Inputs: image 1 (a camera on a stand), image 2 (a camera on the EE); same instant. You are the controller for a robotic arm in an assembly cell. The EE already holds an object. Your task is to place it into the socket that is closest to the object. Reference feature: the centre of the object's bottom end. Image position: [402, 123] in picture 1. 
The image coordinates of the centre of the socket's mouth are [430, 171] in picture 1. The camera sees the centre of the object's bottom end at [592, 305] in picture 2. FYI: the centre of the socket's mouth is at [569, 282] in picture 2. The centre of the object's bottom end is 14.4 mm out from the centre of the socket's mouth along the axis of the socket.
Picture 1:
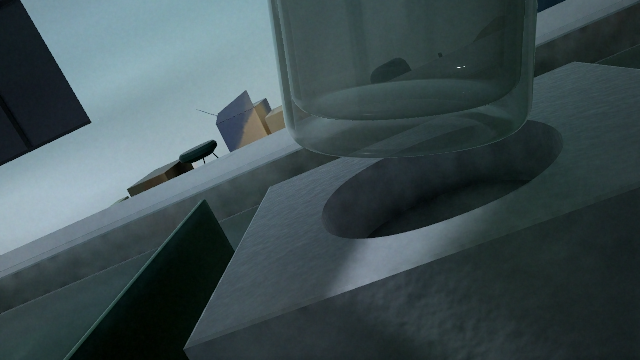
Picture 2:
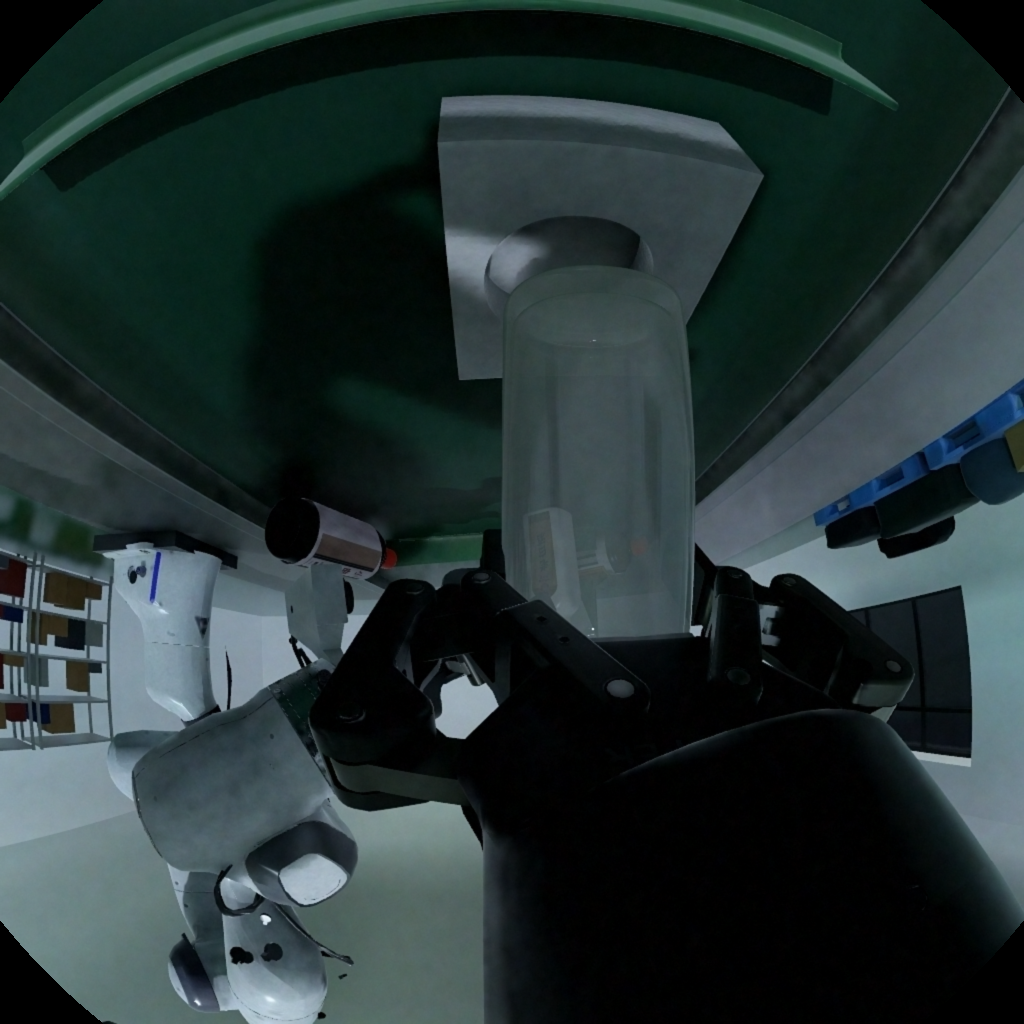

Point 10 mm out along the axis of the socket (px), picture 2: [573, 300]
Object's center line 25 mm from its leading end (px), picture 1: [397, 31]
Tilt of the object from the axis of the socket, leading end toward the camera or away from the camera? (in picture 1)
Away
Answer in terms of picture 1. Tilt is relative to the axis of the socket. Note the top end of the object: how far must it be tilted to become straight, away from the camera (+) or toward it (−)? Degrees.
3°
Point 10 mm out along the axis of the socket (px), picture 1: [417, 139]
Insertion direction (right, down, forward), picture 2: [-0.08, -0.95, 0.29]
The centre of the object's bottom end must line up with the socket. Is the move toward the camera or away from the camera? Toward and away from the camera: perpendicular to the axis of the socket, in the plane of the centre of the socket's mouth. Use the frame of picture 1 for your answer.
Toward
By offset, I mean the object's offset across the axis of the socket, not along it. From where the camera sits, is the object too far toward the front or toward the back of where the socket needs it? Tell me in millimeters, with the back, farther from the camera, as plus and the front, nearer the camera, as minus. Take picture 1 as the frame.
+6 mm
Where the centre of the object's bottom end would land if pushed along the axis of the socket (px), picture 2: [585, 279]
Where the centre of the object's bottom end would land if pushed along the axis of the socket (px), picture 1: [419, 168]
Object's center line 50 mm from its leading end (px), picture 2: [596, 436]
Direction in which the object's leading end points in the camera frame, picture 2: [0.00, -1.00, -0.01]
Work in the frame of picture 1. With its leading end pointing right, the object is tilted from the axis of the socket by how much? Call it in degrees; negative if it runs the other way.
-18
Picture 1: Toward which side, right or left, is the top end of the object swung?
right
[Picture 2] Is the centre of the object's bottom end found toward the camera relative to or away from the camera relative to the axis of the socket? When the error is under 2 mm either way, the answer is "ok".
ok
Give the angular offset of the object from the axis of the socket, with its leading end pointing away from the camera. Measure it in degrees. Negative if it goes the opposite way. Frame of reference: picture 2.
-16
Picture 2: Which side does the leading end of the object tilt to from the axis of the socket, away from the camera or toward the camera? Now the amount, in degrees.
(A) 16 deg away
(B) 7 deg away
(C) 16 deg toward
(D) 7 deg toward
C
